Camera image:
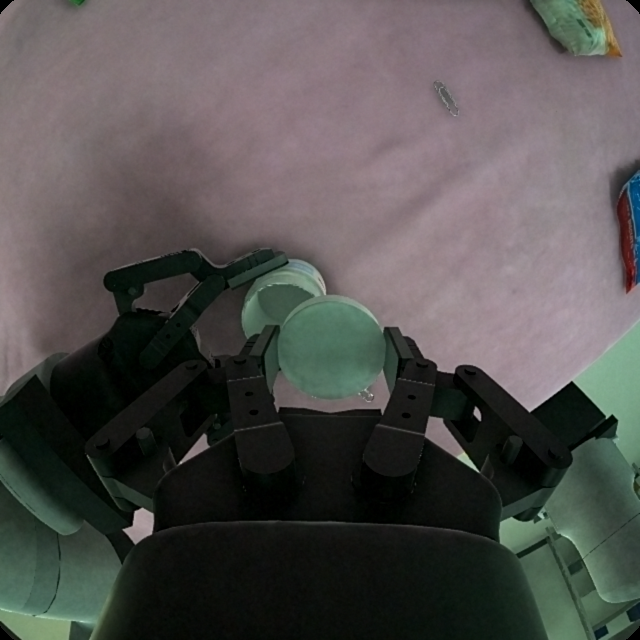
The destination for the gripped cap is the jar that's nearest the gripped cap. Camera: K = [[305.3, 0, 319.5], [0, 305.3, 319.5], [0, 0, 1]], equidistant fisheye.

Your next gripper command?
Swing the gripped cap's back end 4° to the right and 4° away from the viewer, pivoting on its leading end. Shift the gripped cap 26.8 mm to the left and 7.5 mm toward the viewer. Then guide it straight on.
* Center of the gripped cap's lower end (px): (331, 343)
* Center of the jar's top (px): (282, 321)
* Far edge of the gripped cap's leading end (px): (326, 386)
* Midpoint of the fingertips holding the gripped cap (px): (331, 345)
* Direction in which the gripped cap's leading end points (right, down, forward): [0.05, -0.35, 0.94]
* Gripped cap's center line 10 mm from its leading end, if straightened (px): (331, 353)
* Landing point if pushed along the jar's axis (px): (330, 336)
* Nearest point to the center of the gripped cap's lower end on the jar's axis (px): (280, 328)
